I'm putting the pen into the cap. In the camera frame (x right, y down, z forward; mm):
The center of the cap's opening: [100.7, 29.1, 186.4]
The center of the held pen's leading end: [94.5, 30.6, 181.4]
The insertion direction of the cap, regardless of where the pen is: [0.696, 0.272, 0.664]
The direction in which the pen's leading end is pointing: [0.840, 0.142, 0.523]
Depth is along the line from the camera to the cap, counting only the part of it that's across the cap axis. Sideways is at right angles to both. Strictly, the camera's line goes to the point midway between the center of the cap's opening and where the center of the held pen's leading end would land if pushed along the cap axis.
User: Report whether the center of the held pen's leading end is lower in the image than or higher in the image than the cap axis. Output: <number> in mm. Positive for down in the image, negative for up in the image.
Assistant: 4
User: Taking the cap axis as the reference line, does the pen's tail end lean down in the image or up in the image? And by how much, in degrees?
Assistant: down, 11°
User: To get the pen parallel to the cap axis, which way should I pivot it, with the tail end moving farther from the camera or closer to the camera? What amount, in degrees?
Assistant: closer, 8°
